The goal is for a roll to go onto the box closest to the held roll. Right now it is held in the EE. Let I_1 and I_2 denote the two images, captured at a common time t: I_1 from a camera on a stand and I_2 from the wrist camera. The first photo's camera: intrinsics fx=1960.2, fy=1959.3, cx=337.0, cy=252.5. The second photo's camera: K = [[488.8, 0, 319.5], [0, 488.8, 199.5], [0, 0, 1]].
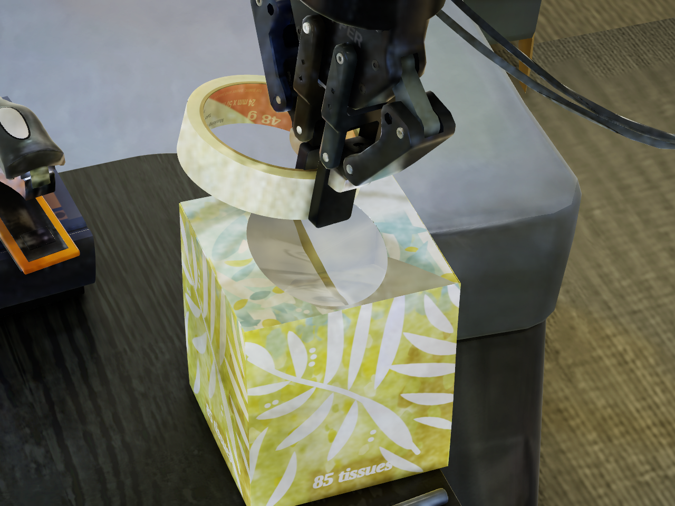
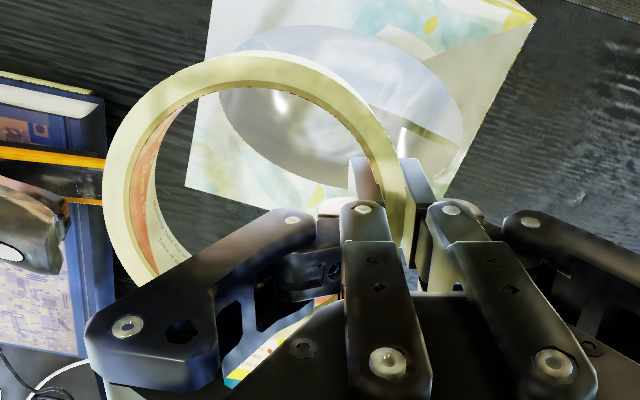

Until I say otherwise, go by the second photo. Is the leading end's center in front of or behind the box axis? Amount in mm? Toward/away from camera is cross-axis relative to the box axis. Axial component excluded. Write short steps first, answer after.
The second photo: leading end at (262, 187), box at (336, 114)
The first photo: leading end at (268, 166), box at (316, 241)
Let g be the gap along the axis, d the offset away from the second photo's camera, and s the offset to the right in the second photo
s ≈ -20.7 mm
In the second photo it looks 28.8 mm out along the axis: 0.41 g + 0.9 d + 0.11 s = 28.8
In the first photo it looks 37.8 mm out along the axis: 0.79 g - 0.23 d - 0.57 s = 37.8
Solving: g = 37.9 mm, d = 17.2 mm
Answer: behind, 17.2 mm
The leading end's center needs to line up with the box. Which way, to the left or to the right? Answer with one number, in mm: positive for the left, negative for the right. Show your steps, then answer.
Leading end at (262, 187), box at (336, 114)
Gap along the axis ≈ 38.0 mm
Pushed straight on, it lands at (279, 138)
Its miss has a component of 50.4 px to the left
Scale that way ≈ 2.44 px/mm
Offset = 50.4 / 2.44 = 20.7 mm
Answer: -20.7
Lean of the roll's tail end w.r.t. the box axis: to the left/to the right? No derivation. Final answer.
right
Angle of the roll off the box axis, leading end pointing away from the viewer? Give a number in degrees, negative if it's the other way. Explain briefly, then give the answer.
If it were straight, the roll would be seen about 35° from end-on
It's seen about 20° from end-on
Its tail end leans 35 - 20 = 15° toward the viewer, so its leading end points away from the viewer
Answer: +15
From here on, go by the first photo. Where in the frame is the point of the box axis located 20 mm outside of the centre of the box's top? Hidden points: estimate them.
(316, 209)
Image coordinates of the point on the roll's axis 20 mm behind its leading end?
(277, 132)
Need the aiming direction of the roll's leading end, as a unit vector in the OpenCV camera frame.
[-0.24, 0.80, 0.55]
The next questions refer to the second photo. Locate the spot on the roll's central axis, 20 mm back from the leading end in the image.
(256, 208)
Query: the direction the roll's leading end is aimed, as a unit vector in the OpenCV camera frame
[0.00, -0.35, 0.94]
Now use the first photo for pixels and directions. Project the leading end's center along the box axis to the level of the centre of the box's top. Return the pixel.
(270, 226)
